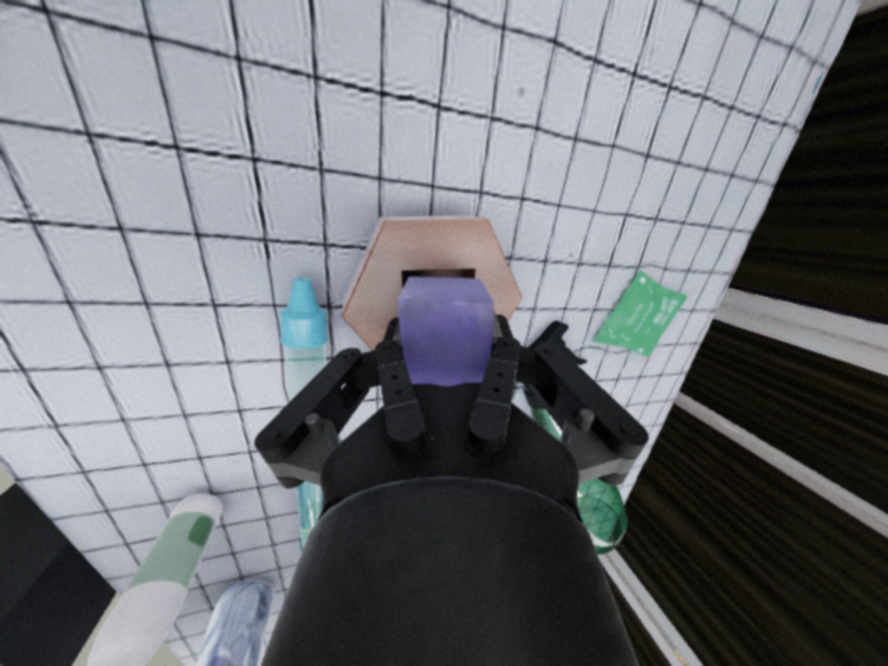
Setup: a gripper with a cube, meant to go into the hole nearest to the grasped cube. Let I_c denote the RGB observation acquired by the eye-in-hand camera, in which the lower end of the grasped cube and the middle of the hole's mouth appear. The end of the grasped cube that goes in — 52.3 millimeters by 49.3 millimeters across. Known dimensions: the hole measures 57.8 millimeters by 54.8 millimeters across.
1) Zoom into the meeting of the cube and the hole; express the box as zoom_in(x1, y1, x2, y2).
zoom_in(390, 230, 560, 400)
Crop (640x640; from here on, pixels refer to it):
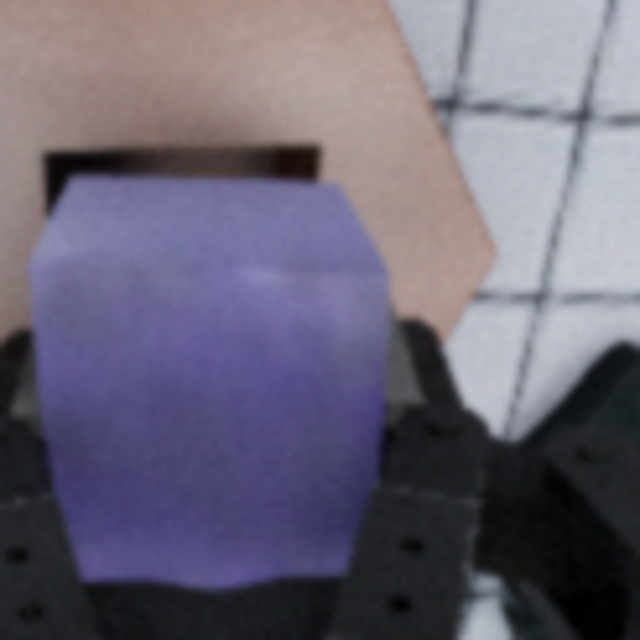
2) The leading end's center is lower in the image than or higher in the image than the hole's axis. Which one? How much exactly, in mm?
0 mm
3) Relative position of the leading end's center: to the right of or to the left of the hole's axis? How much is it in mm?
0 mm
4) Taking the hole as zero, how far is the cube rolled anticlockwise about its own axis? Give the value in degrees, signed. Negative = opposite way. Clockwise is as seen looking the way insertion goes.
0
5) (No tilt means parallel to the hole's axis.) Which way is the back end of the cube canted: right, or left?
It's canted left.
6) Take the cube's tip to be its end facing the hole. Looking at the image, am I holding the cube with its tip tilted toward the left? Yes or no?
No
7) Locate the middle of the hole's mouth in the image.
(187, 289)
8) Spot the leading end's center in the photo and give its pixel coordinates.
(206, 311)
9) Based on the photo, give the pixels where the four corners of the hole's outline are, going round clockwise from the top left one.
(39, 153), (322, 134), (310, 403), (59, 437)
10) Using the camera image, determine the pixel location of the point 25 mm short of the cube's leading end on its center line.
(204, 363)
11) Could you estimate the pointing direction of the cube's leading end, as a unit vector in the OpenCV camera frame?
[0.02, -0.41, 0.91]
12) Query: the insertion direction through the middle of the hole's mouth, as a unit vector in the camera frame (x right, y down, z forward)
[-0.27, -0.41, 0.87]
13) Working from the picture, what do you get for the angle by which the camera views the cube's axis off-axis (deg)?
20
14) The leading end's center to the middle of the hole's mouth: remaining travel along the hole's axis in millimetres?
13 mm
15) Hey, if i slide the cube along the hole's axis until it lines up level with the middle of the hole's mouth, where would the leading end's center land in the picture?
(188, 289)
